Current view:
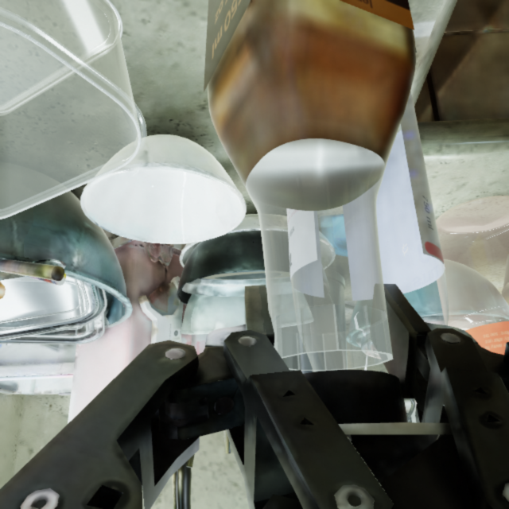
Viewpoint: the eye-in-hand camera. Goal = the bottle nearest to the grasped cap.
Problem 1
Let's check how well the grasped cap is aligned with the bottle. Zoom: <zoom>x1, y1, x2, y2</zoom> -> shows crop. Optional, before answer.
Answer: <zoom>250, 260, 450, 460</zoom>
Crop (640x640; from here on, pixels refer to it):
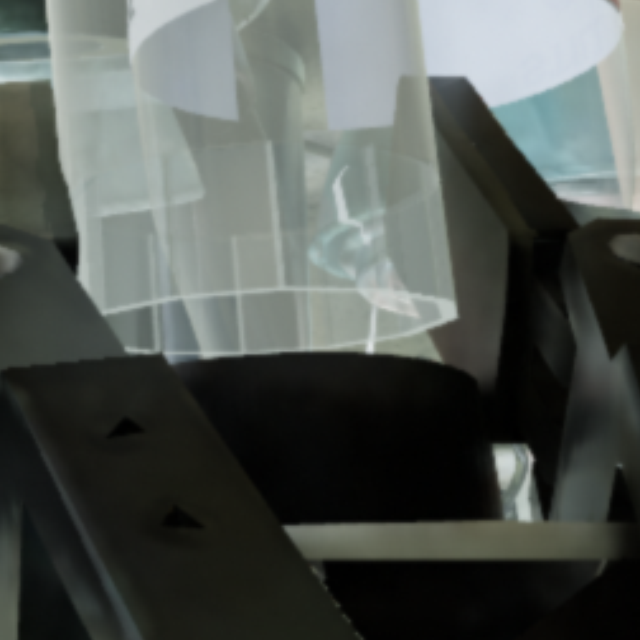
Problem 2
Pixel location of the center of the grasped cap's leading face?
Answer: (262, 406)
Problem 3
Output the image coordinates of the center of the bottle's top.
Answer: (259, 324)
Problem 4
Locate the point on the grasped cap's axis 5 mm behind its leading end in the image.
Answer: (268, 460)
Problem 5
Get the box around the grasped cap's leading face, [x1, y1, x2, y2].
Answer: [51, 350, 480, 450]
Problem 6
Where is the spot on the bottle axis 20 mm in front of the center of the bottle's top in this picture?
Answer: (279, 561)
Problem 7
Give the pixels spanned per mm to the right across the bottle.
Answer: 11.1
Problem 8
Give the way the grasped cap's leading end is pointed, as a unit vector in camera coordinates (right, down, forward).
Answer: [-0.03, -0.88, 0.47]
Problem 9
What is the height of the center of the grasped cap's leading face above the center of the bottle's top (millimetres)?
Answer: 5.9 mm
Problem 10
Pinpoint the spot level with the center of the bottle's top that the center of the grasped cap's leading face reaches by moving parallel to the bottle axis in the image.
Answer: (257, 343)
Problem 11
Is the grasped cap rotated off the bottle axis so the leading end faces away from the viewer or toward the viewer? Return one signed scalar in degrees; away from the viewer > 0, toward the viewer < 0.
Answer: 6
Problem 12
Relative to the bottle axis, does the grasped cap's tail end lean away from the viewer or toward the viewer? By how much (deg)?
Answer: toward, 6 degrees
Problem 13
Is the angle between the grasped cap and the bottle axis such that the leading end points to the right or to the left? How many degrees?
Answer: left, 1 degree
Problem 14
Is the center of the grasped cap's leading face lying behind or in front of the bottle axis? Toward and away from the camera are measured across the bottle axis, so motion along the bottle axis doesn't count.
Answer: behind
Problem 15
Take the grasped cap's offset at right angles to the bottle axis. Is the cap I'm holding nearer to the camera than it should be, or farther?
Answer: It's farther than it should be.
